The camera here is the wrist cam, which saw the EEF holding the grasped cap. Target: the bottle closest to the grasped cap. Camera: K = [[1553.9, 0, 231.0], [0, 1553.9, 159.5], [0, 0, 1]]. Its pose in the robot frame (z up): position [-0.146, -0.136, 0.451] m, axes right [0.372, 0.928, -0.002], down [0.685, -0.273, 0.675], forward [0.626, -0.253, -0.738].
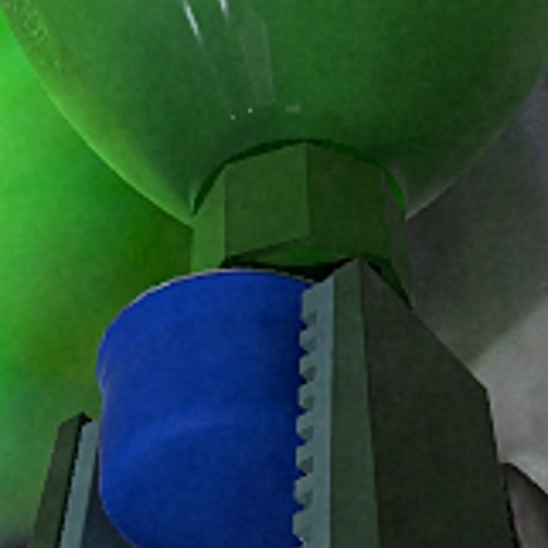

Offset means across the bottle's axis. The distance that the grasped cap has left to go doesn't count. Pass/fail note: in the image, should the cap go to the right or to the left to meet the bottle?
To the right
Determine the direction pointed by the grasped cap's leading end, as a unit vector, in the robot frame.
[-0.01, -0.01, -1.00]
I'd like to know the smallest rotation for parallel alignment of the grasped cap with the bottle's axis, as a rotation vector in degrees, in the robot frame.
[1, -1, 0]
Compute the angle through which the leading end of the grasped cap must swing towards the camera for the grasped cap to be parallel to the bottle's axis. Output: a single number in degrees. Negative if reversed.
0
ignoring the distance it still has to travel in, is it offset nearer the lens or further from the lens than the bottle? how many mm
further from the lens, 3 mm
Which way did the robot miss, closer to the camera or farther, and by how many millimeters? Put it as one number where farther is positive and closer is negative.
+3 mm
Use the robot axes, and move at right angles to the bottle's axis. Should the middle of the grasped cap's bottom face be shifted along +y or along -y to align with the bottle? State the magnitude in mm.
8 mm +y
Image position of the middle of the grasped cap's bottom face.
(238, 364)
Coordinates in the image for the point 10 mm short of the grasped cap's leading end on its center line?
(240, 437)
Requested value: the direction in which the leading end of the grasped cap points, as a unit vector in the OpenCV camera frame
[-0.02, -0.68, 0.73]
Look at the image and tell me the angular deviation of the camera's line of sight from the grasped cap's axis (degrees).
50
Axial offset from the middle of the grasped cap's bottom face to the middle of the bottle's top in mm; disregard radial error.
5 mm
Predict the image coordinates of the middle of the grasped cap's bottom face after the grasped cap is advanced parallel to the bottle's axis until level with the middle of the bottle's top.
(238, 333)
